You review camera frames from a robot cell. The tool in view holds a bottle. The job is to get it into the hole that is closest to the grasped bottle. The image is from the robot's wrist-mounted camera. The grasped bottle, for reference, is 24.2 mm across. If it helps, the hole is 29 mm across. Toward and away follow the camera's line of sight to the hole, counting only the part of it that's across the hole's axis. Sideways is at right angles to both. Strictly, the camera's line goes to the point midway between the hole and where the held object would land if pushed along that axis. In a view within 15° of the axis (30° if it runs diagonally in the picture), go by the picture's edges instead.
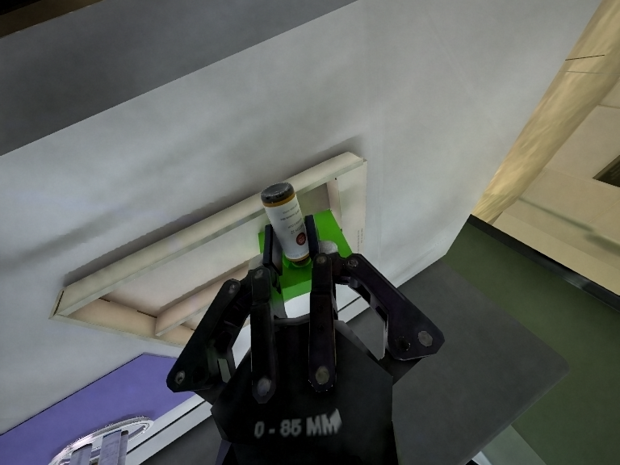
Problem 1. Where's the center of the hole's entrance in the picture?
(296, 256)
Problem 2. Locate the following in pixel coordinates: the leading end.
(301, 259)
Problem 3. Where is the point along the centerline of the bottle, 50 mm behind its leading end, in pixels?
(284, 213)
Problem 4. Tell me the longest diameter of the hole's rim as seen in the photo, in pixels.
30 px
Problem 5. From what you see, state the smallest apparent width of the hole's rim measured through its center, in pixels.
24 px
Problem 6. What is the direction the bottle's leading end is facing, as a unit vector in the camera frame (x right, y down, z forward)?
[0.23, 0.78, 0.59]
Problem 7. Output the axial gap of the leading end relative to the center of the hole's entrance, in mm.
7.4 mm
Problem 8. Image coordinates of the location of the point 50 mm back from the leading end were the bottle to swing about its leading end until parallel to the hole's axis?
(285, 223)
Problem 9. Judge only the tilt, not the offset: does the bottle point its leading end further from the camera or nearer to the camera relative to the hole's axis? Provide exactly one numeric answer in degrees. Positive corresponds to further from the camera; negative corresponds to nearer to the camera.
-13
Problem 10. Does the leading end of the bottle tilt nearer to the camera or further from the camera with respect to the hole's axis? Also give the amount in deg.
nearer, 13°
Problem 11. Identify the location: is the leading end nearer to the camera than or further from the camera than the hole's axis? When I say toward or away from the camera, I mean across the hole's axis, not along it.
nearer
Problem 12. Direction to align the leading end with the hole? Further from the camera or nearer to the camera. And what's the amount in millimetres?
further, 11.0 mm
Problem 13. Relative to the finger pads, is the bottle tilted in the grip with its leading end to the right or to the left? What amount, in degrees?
left, 1°
